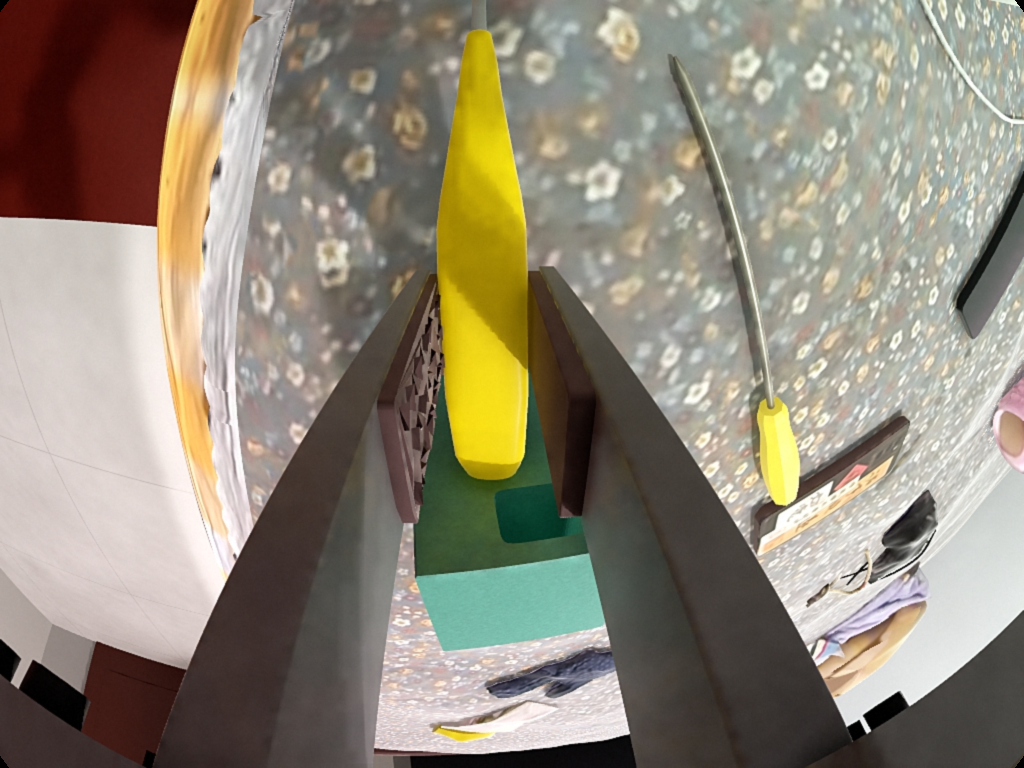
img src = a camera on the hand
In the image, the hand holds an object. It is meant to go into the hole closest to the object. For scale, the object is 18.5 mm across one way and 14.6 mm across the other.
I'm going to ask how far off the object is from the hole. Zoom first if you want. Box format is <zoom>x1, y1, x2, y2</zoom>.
<zoom>260, 260, 750, 750</zoom>
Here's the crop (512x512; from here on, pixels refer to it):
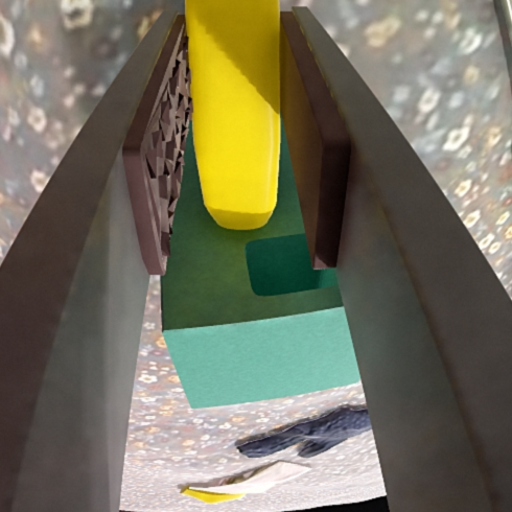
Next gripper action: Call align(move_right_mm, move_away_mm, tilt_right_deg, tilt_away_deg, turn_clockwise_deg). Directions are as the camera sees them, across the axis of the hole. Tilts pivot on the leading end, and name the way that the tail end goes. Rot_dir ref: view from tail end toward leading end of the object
align(12.0, -12.7, 1, -10, -11)
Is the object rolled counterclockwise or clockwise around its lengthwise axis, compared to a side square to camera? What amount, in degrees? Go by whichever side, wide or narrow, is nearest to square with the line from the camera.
Clockwise, 5°
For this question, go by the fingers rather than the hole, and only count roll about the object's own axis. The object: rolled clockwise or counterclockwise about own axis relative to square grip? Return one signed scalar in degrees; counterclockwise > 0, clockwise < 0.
-5
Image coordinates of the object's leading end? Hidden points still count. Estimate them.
(242, 216)
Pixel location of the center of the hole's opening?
(291, 262)
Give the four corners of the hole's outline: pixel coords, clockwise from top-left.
(242, 241), (325, 230), (344, 284), (253, 298)
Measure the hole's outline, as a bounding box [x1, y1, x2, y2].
[242, 230, 344, 298]
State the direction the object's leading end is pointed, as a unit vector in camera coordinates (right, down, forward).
[0.01, 0.89, 0.45]
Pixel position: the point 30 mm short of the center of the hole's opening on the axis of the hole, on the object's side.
(299, 164)
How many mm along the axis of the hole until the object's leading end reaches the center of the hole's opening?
1.7 mm
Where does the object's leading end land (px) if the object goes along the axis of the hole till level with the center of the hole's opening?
(242, 221)
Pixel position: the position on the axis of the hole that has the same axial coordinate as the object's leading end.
(292, 258)
